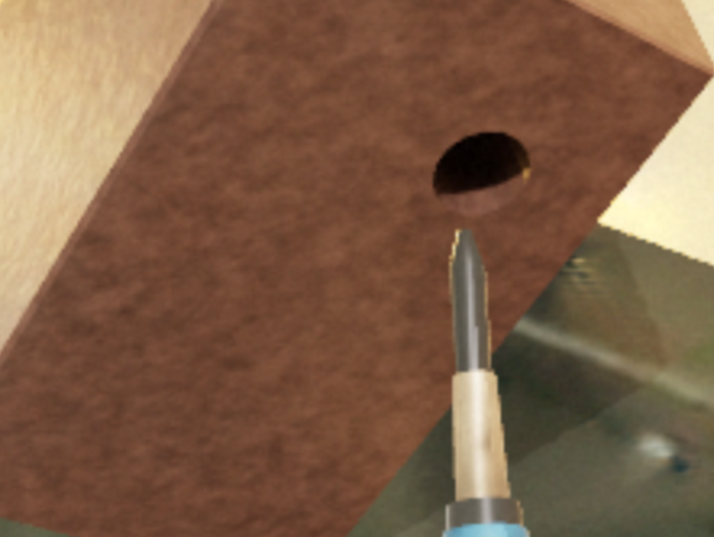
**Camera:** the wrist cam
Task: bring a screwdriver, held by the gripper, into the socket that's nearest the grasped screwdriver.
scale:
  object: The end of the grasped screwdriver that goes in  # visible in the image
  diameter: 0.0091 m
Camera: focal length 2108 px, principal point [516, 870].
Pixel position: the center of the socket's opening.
[481, 174]

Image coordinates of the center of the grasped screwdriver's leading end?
[464, 231]

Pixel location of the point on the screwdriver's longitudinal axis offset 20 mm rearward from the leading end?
[476, 413]

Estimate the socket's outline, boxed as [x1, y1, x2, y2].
[433, 131, 530, 215]

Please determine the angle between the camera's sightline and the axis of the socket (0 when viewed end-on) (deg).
41

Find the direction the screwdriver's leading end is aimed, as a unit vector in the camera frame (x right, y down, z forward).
[-0.07, -1.00, 0.05]

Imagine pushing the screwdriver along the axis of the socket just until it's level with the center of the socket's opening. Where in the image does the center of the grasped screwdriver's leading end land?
[429, 136]

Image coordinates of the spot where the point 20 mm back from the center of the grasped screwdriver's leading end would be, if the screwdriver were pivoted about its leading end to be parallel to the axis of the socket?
[511, 358]

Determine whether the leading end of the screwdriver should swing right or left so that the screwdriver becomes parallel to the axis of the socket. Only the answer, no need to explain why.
left

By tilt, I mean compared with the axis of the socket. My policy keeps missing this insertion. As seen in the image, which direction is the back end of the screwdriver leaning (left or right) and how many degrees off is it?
Left, 16 degrees

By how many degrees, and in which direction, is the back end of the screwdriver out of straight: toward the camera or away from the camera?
27°, away from the camera

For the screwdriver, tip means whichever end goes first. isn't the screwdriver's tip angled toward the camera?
yes

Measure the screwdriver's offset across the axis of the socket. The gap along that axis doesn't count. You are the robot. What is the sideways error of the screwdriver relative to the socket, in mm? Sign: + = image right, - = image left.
-4.0 mm

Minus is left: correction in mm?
4.0 mm

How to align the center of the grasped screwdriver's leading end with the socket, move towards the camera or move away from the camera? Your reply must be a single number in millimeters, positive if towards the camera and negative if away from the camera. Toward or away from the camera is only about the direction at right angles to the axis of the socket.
-7.7
